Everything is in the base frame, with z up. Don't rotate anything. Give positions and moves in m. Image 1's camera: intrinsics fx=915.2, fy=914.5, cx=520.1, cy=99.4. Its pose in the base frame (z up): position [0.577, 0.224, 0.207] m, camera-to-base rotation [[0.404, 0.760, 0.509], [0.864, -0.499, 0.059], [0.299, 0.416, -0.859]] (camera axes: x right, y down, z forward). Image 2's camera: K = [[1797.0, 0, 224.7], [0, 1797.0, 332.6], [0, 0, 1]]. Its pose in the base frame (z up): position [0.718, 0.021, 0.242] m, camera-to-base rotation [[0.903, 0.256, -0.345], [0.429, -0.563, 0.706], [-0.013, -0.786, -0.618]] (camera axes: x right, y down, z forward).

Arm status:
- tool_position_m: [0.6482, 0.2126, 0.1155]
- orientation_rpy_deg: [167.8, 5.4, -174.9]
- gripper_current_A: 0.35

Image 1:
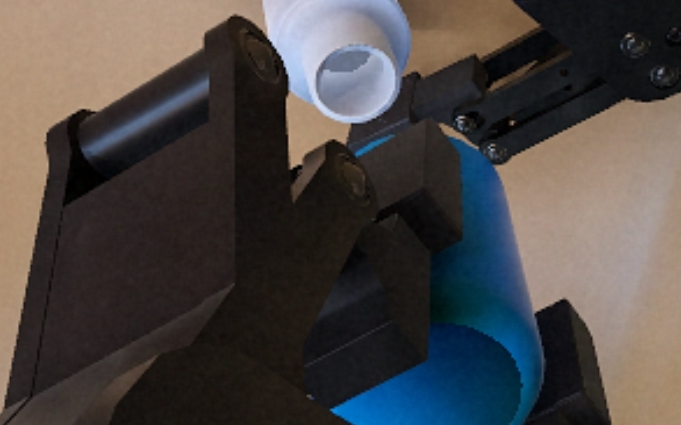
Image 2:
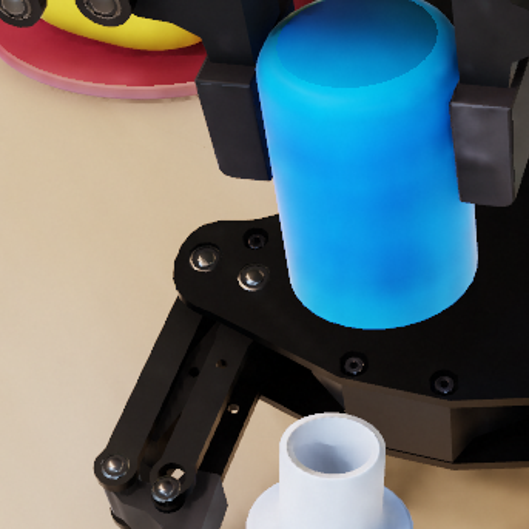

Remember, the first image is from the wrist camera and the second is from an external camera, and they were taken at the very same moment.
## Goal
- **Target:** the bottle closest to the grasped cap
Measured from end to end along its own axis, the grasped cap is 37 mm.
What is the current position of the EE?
[0.6482, 0.2126, 0.1155]

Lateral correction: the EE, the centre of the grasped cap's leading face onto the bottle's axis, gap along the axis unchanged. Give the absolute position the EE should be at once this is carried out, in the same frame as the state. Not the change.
[0.6419, 0.2119, 0.1155]
